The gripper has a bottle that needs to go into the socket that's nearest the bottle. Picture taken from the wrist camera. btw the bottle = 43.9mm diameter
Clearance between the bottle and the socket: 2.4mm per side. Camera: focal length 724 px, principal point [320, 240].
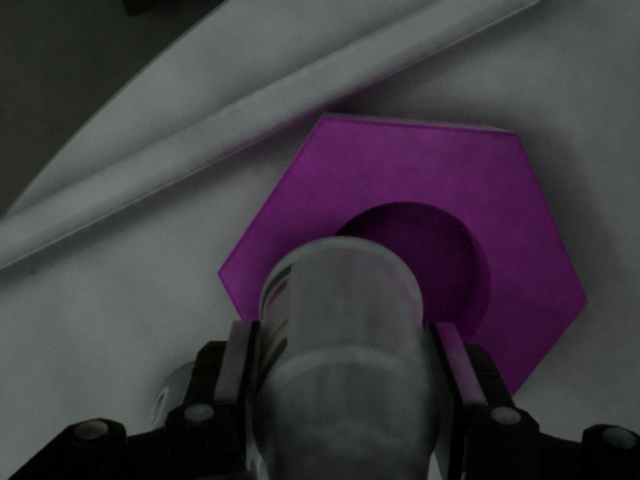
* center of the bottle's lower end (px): [340, 309]
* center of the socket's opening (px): [403, 288]
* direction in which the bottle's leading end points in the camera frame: [0.00, -0.39, 0.92]
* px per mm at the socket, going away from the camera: 3.5
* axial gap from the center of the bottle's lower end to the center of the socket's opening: 5.9 mm
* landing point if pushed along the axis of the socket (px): [340, 302]
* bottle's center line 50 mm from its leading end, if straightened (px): [344, 383]

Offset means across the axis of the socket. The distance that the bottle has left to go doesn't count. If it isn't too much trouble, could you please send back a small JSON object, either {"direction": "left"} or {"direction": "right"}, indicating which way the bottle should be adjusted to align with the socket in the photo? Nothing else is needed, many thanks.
{"direction": "right"}

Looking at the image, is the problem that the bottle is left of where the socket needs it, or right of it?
It's left of it.

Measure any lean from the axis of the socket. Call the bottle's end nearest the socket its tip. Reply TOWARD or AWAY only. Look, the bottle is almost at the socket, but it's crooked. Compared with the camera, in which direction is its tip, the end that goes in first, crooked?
TOWARD
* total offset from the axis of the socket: 17.9 mm
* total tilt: 11 degrees
